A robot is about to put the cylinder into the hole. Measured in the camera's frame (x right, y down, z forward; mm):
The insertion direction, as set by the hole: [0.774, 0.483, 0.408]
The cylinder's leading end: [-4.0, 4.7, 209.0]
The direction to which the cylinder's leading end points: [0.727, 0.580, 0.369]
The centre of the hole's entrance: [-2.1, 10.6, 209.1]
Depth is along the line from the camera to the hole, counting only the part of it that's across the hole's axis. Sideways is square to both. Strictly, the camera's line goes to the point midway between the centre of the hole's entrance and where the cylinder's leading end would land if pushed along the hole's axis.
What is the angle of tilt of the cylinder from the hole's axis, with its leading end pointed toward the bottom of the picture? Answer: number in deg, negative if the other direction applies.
+6
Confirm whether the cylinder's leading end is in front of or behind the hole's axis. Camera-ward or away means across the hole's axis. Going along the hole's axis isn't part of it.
Behind
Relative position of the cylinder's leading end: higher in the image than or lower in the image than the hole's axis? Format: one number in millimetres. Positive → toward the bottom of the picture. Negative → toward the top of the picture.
-4.1
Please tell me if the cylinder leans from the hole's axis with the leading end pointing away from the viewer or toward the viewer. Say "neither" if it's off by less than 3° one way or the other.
neither
